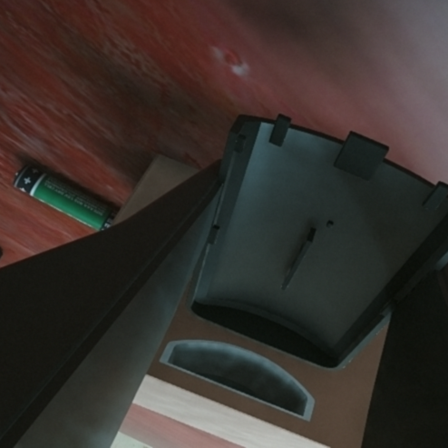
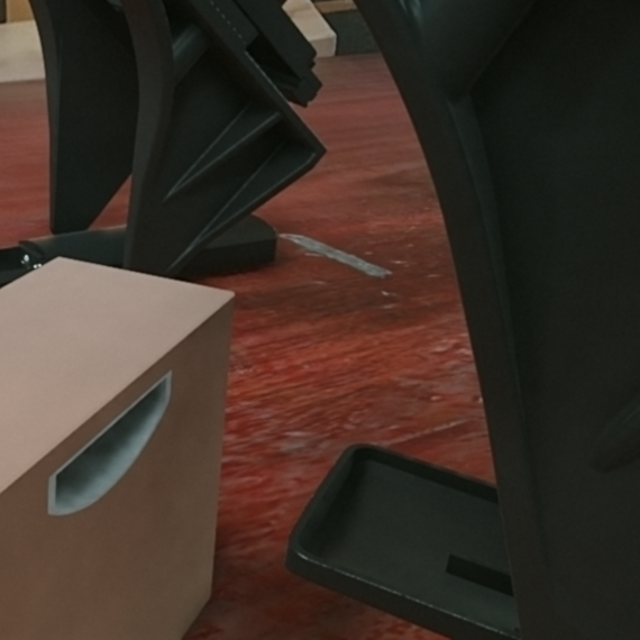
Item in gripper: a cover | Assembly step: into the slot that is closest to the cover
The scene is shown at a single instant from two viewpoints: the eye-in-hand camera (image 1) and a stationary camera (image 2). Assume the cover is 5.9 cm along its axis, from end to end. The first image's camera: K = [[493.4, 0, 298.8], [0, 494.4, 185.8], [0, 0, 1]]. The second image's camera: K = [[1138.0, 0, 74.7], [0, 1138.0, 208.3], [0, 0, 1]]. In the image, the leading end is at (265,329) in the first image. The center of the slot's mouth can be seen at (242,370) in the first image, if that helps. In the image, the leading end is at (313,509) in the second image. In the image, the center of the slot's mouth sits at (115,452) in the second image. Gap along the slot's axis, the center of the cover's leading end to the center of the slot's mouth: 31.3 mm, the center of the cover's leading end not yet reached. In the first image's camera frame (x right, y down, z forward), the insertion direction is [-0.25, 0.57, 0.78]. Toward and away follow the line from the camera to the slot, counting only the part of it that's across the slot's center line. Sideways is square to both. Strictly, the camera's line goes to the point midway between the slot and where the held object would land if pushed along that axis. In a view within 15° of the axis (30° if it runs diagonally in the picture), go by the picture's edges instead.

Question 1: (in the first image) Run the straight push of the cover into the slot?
Not yet. Swing the cover's rear end 5 degrees toward the camera, pivoting on its leading end. Then push it straight in.

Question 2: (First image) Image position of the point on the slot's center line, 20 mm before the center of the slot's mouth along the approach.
(255,347)

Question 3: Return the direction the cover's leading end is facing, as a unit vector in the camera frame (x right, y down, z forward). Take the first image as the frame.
[-0.29, 0.63, 0.73]

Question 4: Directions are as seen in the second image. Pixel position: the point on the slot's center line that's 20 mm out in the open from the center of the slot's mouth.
(237,486)

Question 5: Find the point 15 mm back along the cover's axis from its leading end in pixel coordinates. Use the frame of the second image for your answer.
(418,547)

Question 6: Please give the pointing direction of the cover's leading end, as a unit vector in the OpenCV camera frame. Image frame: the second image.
[-0.88, -0.24, 0.42]

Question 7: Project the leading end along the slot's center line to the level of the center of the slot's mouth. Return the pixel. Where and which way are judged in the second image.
(115,454)

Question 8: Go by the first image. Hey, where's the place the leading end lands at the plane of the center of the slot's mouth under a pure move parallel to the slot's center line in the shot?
(242,368)

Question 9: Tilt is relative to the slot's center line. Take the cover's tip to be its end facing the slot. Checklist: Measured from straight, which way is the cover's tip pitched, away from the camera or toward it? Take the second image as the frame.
The tip is pitched 2° toward the camera.
